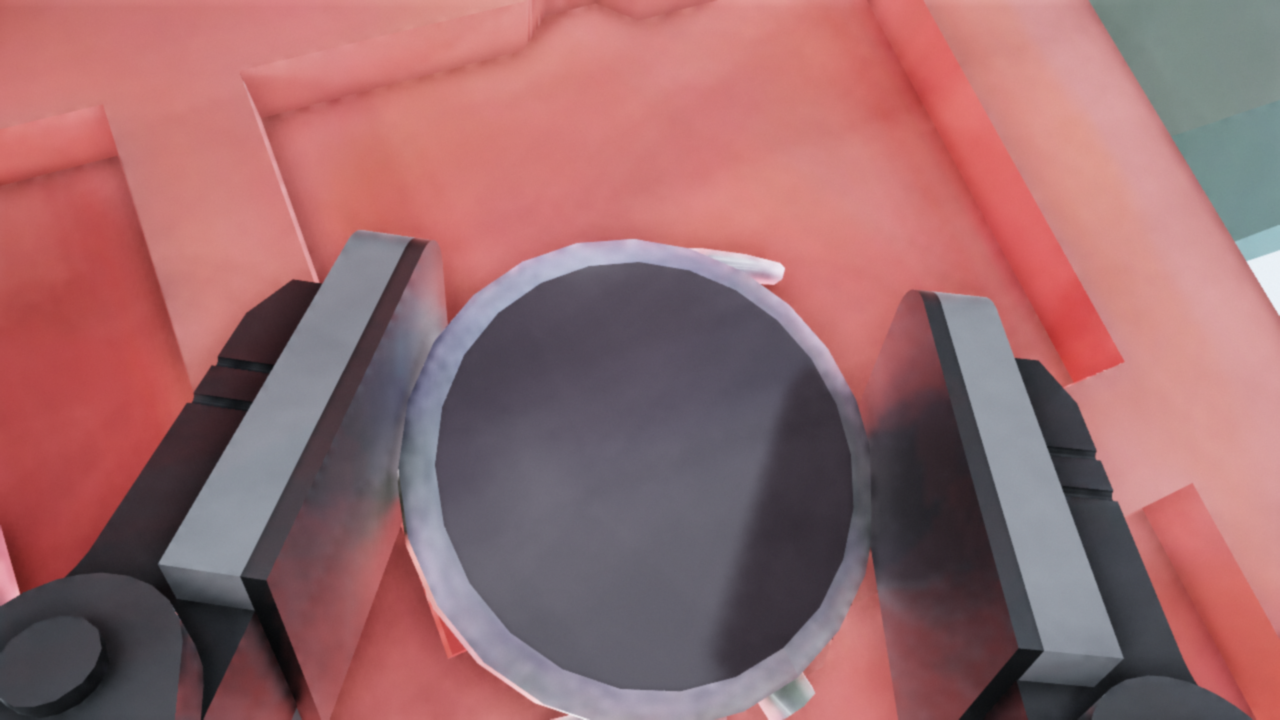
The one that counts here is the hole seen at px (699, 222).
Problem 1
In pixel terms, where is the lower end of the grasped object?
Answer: x=627, y=482

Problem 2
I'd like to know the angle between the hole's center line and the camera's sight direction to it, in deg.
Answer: 29

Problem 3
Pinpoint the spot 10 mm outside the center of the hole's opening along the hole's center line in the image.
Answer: x=719, y=184

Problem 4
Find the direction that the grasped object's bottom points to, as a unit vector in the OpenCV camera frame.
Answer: [-0.28, 0.33, 0.90]

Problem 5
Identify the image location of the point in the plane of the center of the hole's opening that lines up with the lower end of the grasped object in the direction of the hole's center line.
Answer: x=617, y=492

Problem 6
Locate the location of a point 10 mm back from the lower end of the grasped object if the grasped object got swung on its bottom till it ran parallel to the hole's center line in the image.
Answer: x=644, y=466

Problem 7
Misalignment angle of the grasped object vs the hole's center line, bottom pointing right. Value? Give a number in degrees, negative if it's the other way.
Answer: -7

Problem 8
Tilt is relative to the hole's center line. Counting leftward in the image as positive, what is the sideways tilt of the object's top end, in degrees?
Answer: -7°

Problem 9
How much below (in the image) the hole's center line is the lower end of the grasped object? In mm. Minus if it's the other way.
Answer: 33.9

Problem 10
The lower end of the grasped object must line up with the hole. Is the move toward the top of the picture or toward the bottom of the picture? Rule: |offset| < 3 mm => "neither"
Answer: up

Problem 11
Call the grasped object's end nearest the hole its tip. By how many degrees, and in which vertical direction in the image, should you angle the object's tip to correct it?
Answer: 3° up
